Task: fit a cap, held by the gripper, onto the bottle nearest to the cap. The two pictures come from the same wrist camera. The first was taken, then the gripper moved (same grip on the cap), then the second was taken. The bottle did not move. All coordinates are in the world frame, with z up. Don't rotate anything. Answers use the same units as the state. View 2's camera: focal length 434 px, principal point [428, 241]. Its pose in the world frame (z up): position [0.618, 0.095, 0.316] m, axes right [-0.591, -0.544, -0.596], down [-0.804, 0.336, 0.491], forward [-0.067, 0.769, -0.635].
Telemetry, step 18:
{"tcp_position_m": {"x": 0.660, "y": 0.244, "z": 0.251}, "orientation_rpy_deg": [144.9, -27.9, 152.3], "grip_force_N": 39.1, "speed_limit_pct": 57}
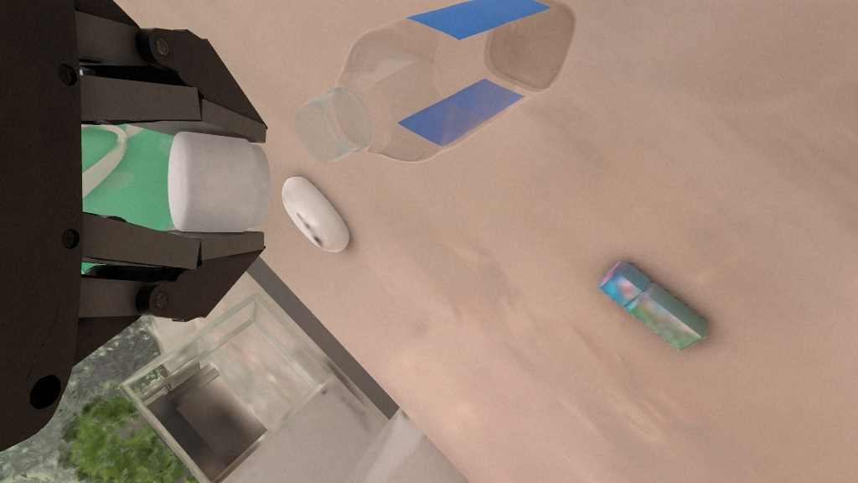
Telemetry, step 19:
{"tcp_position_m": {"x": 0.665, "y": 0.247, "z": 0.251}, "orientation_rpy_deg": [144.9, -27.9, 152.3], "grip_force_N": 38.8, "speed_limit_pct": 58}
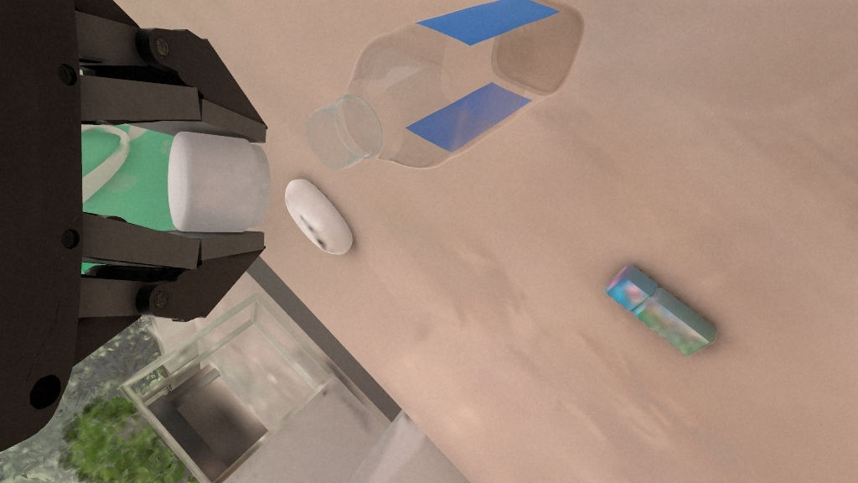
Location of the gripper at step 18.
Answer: {"x": 0.660, "y": 0.244, "z": 0.251}
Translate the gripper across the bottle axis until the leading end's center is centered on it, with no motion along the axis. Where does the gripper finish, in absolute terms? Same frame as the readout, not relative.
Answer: {"x": 0.670, "y": 0.250, "z": 0.251}
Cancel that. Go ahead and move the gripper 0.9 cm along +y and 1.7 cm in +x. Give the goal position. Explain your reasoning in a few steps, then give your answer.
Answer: Now at {"x": 0.665, "y": 0.247, "z": 0.251}
Move by {"x": 0.017, "y": 0.009, "z": 0.000}
x: 0.665 + 0.017 = 0.682
y: 0.247 + 0.009 = 0.256
z: 0.251 + 0.000 = 0.251
=> {"x": 0.682, "y": 0.256, "z": 0.251}
